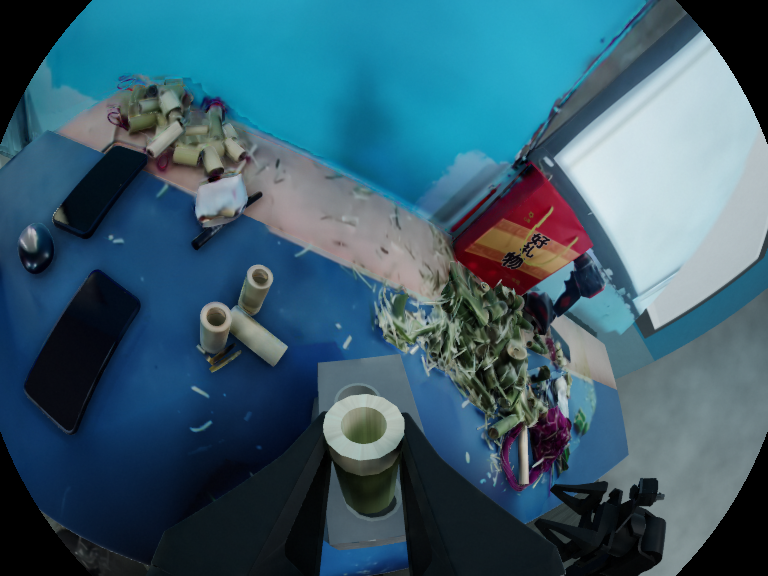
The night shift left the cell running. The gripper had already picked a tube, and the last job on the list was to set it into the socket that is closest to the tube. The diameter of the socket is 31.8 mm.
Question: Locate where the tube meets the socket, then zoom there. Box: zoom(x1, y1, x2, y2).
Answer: zoom(290, 376, 490, 576)
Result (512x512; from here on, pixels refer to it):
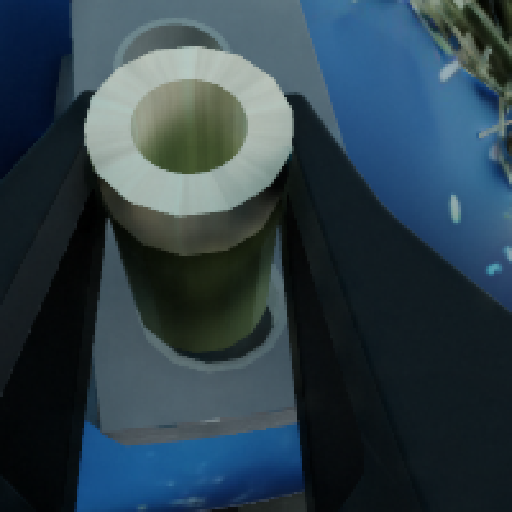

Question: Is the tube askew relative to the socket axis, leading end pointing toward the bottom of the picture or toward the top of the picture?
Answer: down

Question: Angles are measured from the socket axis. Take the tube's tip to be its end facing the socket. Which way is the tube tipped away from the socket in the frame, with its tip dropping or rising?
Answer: dropping

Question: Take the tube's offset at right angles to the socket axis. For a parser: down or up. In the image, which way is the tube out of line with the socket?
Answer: down

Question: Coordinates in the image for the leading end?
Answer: (200, 293)

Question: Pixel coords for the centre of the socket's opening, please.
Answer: (212, 302)

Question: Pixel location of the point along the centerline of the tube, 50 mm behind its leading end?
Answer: (191, 176)

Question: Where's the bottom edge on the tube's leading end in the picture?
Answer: (198, 353)

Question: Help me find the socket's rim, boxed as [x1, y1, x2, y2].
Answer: [146, 245, 278, 362]

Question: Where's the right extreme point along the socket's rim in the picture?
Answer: (279, 302)

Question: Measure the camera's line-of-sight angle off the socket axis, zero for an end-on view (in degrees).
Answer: 15°

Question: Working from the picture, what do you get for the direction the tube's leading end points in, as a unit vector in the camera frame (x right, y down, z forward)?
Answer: [-0.02, 0.88, 0.48]

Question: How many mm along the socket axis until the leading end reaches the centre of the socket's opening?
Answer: Hard to tell at this size: roughly 29 to 49 mm. A closer look would settle it.

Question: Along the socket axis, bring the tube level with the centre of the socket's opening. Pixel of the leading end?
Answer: (205, 330)
